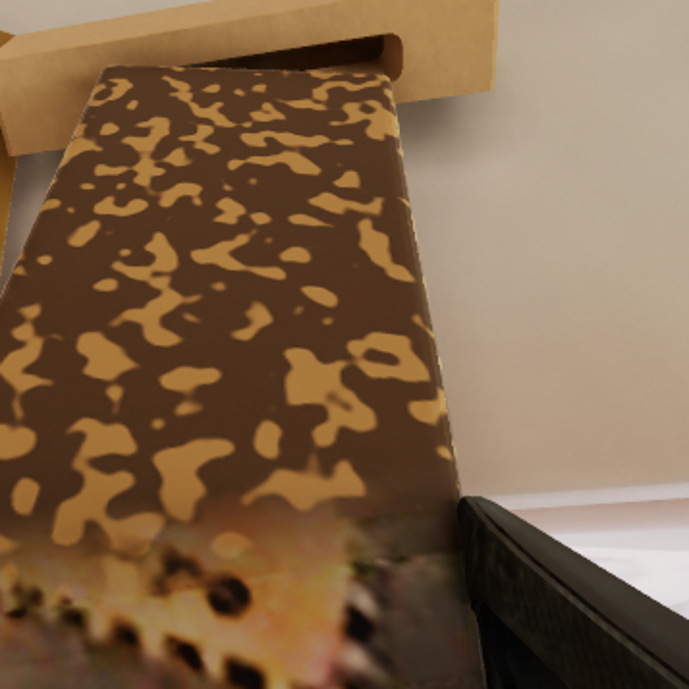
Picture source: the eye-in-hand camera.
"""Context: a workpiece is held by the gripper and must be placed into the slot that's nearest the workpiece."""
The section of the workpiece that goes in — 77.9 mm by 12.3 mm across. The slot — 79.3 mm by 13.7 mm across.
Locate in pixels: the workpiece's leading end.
[240, 83]
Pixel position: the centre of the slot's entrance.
[253, 78]
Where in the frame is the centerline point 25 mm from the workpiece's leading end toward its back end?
[232, 134]
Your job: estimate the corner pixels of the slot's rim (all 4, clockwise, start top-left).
[112, 76], [402, 30], [403, 81], [121, 121]
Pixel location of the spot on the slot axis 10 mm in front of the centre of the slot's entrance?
[255, 88]
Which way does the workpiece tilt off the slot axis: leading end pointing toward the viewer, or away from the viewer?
Toward
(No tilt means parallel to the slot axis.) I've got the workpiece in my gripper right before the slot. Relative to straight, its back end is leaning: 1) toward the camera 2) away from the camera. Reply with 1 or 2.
2
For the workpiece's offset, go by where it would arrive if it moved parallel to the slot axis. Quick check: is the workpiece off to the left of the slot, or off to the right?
It's off to the left.
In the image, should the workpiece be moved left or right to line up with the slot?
Right
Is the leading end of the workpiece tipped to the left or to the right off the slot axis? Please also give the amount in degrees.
Right, 7°
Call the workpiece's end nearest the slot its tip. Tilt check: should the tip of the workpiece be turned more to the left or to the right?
left
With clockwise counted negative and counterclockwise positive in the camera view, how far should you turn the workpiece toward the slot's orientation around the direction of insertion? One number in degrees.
+9°
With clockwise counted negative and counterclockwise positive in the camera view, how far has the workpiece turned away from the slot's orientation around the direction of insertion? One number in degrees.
-9°
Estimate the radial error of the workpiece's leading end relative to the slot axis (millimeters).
3.8 mm
